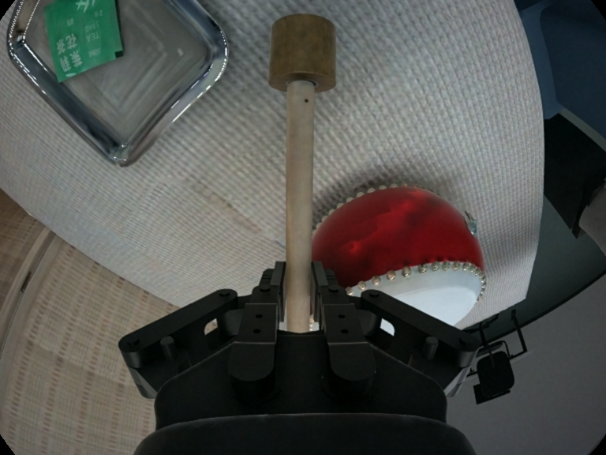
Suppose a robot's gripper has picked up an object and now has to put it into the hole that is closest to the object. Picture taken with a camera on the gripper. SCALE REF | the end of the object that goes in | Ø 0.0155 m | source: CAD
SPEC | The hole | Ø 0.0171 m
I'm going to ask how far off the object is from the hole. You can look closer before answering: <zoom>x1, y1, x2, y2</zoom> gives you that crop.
<zoom>230, 30, 360, 160</zoom>
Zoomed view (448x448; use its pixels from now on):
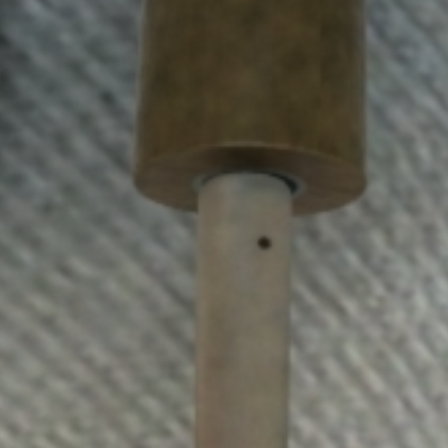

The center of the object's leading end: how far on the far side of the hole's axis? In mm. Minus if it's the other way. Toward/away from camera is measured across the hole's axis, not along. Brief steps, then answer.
Leading end at [245, 182], hole at [249, 186]
Gap along the axis ≈ 2.2 mm
Pushed straight in, it lands at [245, 171]
Its miss has a component of 15.0 px nearer to the camera
Scale that way ≈ 1.82 px/mm
Offset = 15.0 / 1.82 = 8.2 mm
Answer: -8.2

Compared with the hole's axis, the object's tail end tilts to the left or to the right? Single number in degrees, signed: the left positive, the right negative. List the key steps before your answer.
Leading end at [245, 182]
30 mm back along its center line: [242, 351]
If it were straight, that would be at [240, 351]
The difference has a component of 1.9 px to the right
At about 6.07 px/mm, that's 1.9 / 6.07 = 0.3 mm
Its tail end leans asin(0.3 / 30) = 1° that way, so its leading end points to the left
Answer: -1

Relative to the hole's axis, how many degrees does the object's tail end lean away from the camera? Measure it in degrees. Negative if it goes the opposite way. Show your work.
If it were straight, the object would be seen about 71° from end-on
It's seen about 71° from end-on
Its tail end leans 71 - 71 = 0°
Answer: 0
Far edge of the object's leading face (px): [245, 196]
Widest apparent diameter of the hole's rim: 96 px
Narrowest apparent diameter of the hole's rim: 29 px
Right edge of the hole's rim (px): [298, 188]
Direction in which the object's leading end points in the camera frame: [0.01, -0.97, -0.23]
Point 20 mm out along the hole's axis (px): [246, 291]
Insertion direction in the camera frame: [0.02, -0.97, -0.23]
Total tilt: 1°
